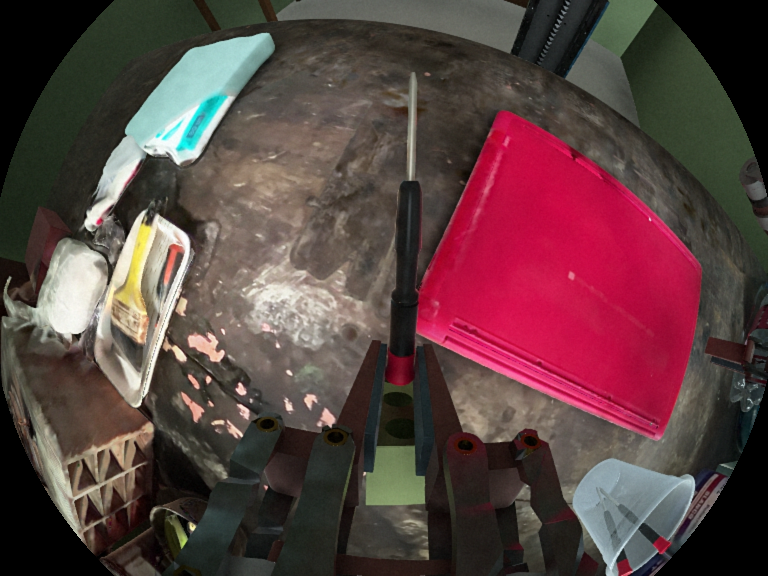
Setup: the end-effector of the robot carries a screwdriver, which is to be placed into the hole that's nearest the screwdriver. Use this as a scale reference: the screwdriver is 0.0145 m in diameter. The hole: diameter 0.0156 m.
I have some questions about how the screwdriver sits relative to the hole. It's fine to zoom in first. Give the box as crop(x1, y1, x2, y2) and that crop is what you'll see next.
crop(290, 270, 520, 500)
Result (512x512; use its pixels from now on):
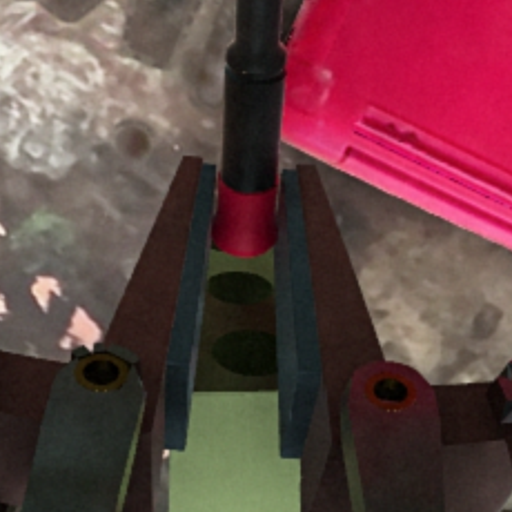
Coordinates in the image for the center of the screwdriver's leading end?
(244, 235)
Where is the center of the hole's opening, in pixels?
(239, 287)
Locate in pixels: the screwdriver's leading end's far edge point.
(246, 212)
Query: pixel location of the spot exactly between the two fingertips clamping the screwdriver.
(245, 210)
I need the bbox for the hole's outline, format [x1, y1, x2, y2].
[205, 271, 273, 304]
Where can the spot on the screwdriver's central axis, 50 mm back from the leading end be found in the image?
(258, 11)
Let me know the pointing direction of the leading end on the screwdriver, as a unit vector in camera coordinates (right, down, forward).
[-0.02, 0.91, 0.42]
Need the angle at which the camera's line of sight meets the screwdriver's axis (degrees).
47 deg
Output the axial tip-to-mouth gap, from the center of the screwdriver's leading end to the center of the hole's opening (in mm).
17.2 mm
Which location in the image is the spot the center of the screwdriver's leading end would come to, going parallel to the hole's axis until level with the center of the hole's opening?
(238, 304)
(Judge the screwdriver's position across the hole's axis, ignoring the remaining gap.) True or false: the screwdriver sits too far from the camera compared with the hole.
False
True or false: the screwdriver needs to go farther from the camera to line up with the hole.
True
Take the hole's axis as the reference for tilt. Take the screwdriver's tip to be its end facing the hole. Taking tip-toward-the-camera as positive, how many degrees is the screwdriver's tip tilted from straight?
-18 degrees
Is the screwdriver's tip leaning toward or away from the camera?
It's leaning away from the camera.
